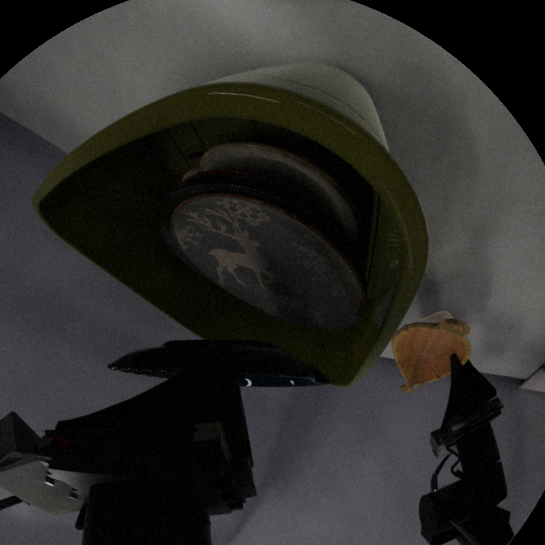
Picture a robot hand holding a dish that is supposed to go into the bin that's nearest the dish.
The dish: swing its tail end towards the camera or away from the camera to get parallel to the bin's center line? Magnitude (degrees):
Away, 5 deg
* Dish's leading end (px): [236, 351]
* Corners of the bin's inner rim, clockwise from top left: [27, 210], [455, 104], [347, 389], [207, 342]
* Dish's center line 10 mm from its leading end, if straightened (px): [232, 360]
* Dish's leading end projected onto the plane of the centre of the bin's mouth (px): [244, 332]
